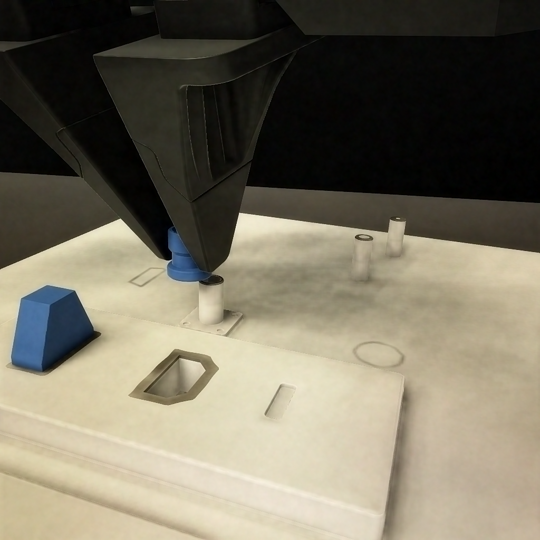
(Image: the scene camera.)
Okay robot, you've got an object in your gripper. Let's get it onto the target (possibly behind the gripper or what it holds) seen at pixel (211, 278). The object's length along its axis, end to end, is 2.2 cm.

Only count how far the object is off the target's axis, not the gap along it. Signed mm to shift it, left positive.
-7.0 mm

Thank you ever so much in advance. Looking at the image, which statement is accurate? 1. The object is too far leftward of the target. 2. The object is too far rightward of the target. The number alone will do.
1

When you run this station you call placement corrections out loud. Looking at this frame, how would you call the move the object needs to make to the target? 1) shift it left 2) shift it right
2

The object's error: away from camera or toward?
Toward the camera.

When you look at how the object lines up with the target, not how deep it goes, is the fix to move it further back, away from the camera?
Yes
